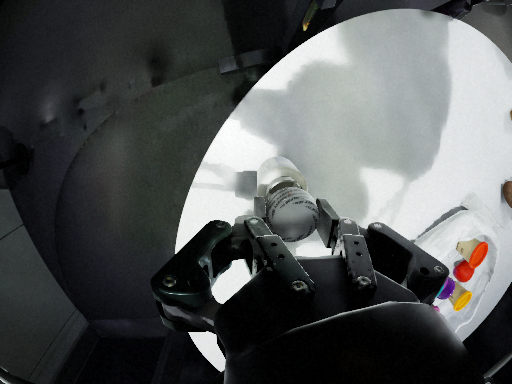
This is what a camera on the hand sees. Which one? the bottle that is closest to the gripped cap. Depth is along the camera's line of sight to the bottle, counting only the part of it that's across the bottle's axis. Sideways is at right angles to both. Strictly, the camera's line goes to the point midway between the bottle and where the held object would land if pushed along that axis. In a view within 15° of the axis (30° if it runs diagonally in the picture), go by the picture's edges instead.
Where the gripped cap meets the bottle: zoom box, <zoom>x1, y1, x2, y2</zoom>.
<zoom>230, 150, 330, 250</zoom>
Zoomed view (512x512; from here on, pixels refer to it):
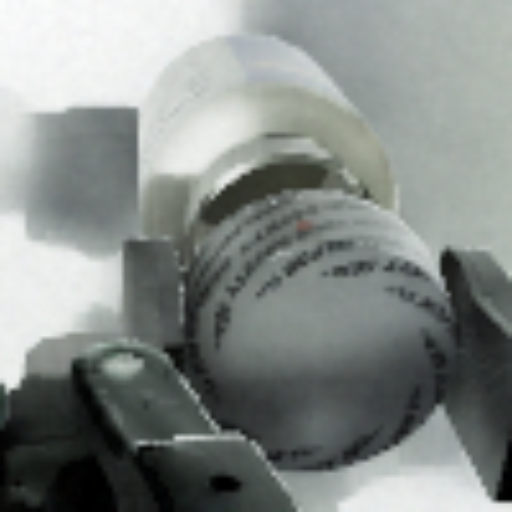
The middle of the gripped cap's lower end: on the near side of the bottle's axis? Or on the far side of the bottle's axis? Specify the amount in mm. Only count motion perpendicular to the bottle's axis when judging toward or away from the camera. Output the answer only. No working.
far side, 2 mm
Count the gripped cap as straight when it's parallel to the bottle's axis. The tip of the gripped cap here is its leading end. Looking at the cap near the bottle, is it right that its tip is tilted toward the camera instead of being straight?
Yes
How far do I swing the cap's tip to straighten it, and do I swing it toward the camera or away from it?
11°, away from the camera
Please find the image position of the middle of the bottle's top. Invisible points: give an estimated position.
(286, 252)
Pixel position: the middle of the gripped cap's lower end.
(304, 297)
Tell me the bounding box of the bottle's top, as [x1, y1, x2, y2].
[184, 153, 386, 345]
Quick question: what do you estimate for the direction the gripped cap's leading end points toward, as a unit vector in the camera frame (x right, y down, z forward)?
[-0.01, -0.49, 0.87]
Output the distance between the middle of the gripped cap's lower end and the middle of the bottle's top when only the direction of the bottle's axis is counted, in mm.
15 mm
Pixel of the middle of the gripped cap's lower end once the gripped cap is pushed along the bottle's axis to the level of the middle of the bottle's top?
(290, 263)
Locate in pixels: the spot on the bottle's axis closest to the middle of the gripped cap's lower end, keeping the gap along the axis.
(299, 285)
